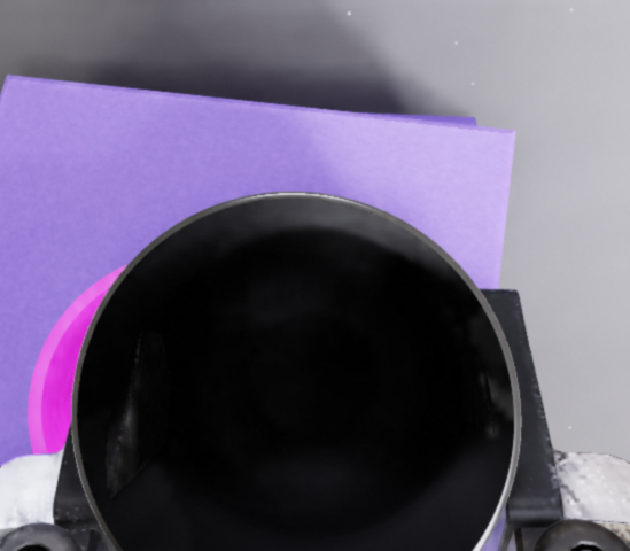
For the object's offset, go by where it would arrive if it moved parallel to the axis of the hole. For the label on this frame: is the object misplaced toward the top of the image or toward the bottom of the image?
Top
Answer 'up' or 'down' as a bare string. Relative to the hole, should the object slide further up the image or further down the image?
down
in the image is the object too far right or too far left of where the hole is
too far right
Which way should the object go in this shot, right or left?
It should go left.
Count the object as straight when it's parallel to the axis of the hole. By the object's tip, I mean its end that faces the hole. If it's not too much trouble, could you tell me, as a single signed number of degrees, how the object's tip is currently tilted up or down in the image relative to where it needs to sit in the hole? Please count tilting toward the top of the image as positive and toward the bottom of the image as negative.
+18.7°
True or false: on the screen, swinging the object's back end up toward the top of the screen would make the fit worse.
False
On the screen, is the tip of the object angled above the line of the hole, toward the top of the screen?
Yes
